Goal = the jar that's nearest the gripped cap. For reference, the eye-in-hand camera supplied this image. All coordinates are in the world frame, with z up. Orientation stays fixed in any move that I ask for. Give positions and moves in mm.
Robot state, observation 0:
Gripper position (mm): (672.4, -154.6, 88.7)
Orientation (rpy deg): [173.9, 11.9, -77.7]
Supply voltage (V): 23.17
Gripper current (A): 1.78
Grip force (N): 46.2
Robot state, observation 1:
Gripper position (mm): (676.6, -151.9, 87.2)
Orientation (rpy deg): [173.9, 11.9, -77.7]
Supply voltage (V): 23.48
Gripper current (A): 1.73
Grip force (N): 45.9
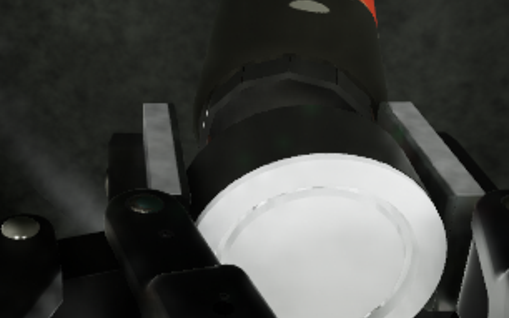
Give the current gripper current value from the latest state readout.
1.73 A
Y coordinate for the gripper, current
-151.9
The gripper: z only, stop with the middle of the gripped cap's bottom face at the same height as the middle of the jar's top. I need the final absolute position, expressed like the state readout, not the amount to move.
(676.6, -151.9, 63.7)
